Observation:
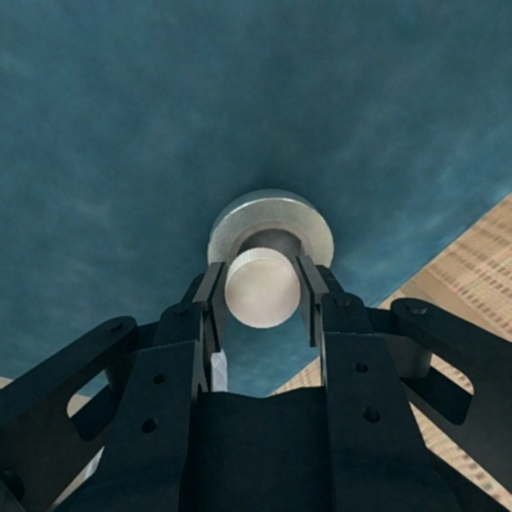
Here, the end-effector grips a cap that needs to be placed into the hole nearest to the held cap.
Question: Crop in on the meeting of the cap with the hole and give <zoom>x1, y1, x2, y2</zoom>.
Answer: <zoom>170, 190, 330, 350</zoom>
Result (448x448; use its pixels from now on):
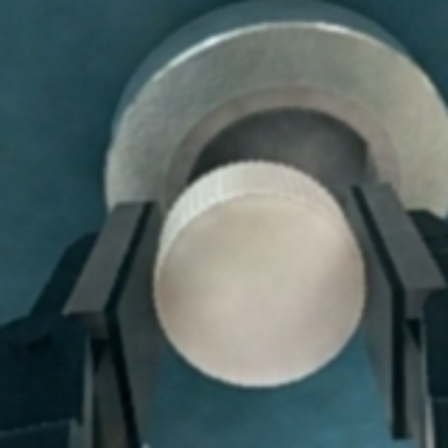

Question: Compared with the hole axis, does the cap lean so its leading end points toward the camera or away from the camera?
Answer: away

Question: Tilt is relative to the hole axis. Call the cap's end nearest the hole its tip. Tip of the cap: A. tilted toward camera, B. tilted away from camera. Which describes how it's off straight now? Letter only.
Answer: B

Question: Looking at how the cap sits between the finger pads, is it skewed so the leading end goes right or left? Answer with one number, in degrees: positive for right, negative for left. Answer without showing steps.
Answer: -3

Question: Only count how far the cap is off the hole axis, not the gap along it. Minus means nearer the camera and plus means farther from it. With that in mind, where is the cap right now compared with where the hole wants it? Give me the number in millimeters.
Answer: +2 mm

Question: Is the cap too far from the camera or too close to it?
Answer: Too far from the camera, by 2 mm.
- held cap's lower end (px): [255, 253]
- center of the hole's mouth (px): [283, 195]
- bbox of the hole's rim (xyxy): [186, 107, 379, 271]
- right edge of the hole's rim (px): [379, 177]
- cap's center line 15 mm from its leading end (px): [259, 287]
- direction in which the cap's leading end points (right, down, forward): [-0.03, -0.24, 0.97]
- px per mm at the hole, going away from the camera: 4.5
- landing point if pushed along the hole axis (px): [248, 208]
